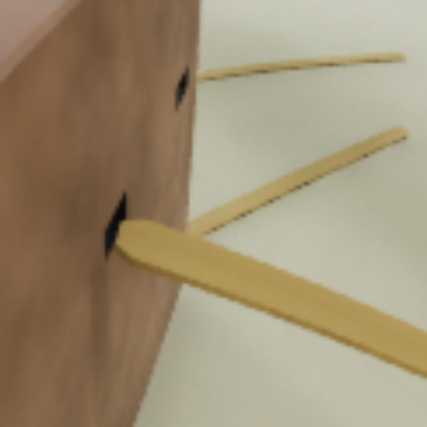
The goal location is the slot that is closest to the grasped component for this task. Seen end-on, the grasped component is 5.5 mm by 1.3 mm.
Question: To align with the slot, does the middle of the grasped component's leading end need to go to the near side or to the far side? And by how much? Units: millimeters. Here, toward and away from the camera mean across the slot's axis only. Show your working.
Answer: Leading end at [117, 235], slot at [116, 223]
Gap along the axis ≈ 2.3 mm
Pushed straight in, it lands at [95, 231]
Its miss has a component of 18.8 px to the near side
Scale that way ≈ 2.13 px/mm
Offset = 18.8 / 2.13 = 8.8 mm
Final answer: Far side, 8.8 mm

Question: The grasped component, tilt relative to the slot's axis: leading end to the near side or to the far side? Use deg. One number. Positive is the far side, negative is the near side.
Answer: -15

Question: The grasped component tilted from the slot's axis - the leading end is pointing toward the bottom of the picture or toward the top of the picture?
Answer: Up

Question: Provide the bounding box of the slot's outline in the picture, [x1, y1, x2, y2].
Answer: [105, 190, 125, 258]

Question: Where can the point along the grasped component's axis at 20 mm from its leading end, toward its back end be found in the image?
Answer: [292, 298]

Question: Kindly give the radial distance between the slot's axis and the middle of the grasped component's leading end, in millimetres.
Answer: 8.9 mm
